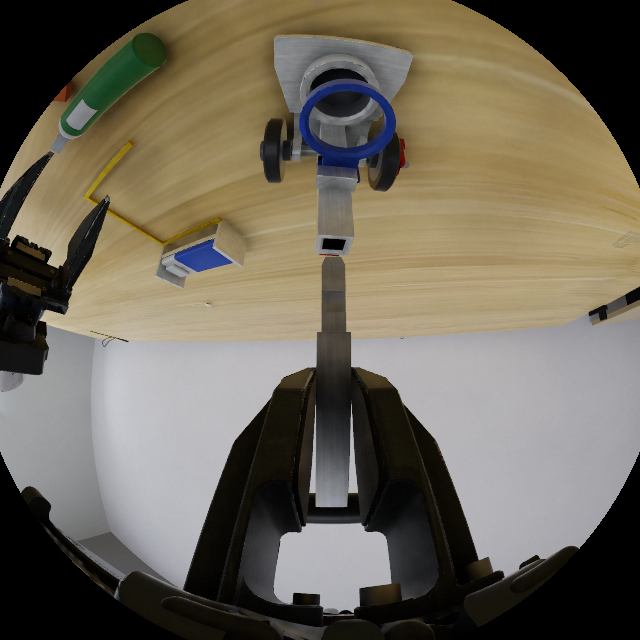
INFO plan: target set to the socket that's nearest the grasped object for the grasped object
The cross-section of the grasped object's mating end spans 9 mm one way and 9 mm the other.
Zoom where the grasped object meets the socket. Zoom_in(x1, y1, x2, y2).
zoom_in(290, 210, 420, 340)
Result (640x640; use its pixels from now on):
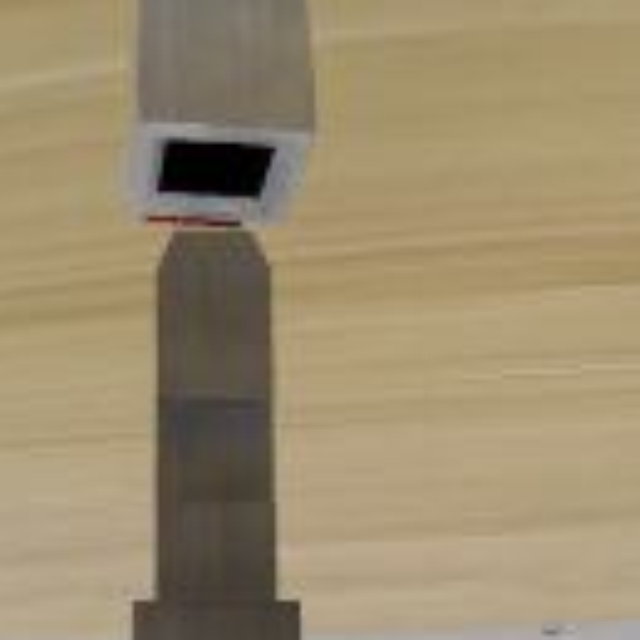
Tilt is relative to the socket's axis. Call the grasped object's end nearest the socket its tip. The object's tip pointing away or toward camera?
toward
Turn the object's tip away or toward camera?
away
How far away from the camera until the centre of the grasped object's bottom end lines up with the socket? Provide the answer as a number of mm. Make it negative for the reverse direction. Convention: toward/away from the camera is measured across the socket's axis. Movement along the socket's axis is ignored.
2
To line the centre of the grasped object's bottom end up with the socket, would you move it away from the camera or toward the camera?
Away
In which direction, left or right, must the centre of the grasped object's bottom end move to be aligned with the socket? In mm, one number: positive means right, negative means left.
0
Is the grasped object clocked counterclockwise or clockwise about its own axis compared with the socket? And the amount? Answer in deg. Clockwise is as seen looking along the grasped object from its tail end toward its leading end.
Counterclockwise, 7 deg
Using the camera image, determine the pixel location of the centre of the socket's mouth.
(215, 177)
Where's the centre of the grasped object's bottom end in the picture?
(212, 244)
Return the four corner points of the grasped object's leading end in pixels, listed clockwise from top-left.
(167, 224), (258, 224), (253, 262), (168, 262)
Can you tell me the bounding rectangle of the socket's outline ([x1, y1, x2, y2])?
[151, 141, 284, 211]
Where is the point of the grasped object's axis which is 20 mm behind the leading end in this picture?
(214, 478)
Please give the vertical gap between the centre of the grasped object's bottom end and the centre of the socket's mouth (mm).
8 mm
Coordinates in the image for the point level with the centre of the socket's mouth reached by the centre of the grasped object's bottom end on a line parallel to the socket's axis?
(211, 166)
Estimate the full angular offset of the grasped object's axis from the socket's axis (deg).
3 deg
